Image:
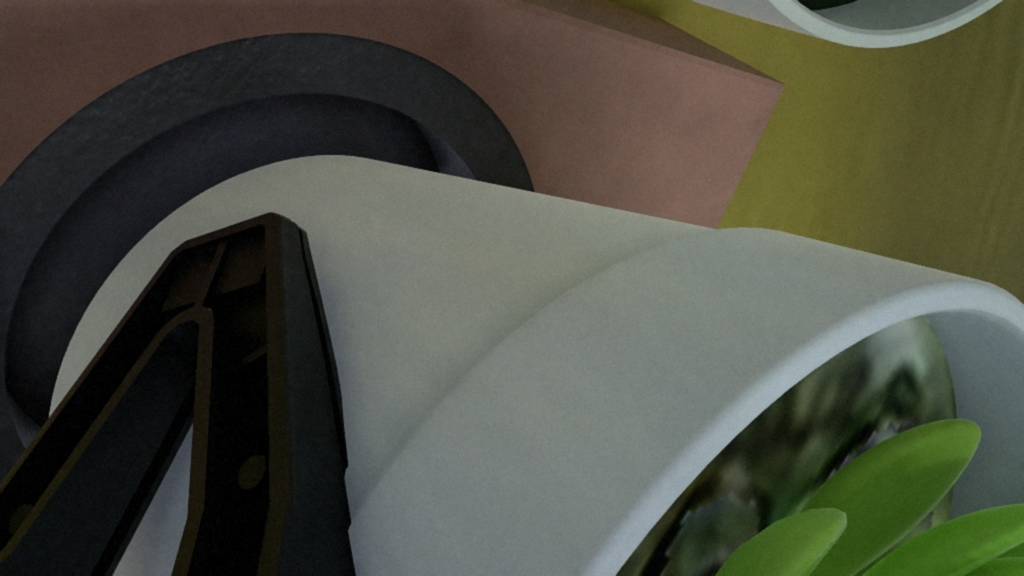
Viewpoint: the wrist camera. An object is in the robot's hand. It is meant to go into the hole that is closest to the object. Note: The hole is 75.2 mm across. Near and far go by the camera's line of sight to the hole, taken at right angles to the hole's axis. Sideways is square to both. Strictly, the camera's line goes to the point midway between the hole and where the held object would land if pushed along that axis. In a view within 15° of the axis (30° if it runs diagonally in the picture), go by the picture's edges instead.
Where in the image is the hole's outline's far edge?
(375, 475)
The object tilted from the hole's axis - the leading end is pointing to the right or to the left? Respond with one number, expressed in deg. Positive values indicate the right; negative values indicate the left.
-12
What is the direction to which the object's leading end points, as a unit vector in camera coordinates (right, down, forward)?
[-0.65, -0.32, 0.69]
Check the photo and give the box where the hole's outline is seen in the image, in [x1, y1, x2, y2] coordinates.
[5, 94, 495, 535]
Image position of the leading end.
(293, 395)
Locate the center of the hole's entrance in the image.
(277, 333)
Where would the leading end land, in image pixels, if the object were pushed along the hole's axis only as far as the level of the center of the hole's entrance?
(263, 352)
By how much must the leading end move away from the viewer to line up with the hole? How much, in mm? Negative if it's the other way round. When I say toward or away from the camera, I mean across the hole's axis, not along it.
-1.4
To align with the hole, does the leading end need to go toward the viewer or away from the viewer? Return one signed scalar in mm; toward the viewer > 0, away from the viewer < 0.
+1.4
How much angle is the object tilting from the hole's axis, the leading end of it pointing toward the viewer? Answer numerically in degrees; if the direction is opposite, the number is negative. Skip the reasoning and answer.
-3
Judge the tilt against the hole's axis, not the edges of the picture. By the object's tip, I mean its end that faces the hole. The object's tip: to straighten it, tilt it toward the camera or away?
Toward, by 3°.
